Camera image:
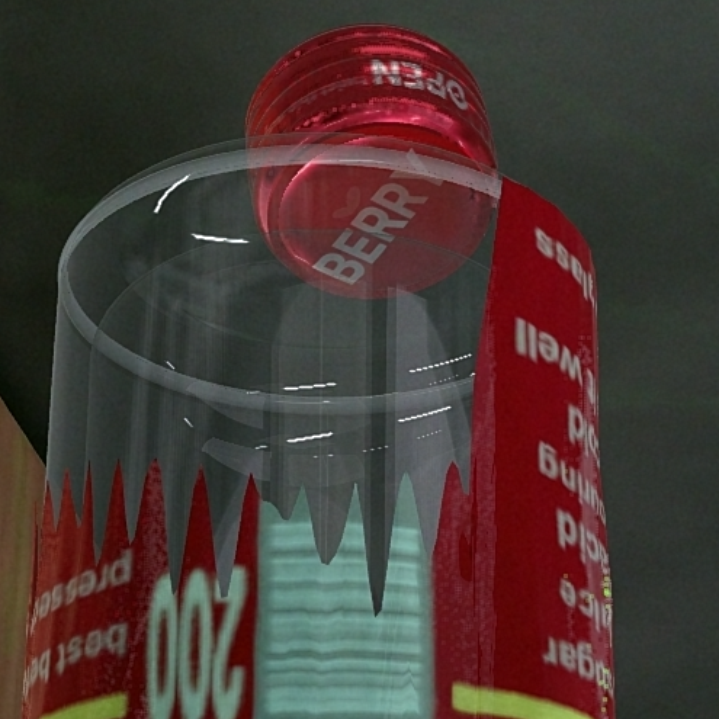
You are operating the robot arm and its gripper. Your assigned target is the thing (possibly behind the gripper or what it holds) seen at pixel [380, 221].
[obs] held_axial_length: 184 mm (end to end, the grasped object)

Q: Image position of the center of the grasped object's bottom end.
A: [327, 259]

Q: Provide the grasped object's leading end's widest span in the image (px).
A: 490

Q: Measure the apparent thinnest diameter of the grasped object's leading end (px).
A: 246

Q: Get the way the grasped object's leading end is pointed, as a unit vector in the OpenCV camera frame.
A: [-0.01, -0.90, 0.44]

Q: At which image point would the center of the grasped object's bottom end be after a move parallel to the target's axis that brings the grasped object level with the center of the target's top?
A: [320, 190]

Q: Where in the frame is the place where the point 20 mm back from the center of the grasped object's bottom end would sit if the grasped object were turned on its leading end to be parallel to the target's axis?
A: [342, 400]

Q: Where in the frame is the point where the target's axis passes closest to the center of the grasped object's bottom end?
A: [389, 290]

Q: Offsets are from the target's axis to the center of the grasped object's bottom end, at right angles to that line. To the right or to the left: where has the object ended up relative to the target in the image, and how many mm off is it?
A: To the left, 6 mm

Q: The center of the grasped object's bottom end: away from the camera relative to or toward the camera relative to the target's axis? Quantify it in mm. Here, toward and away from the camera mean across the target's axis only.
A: 5 mm toward

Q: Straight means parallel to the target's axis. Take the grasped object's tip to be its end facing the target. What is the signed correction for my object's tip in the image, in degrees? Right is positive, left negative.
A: -6°

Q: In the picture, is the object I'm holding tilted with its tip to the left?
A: No

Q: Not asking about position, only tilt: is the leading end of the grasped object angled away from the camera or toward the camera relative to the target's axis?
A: toward

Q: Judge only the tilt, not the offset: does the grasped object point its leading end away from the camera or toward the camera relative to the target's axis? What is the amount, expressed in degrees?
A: 18° toward
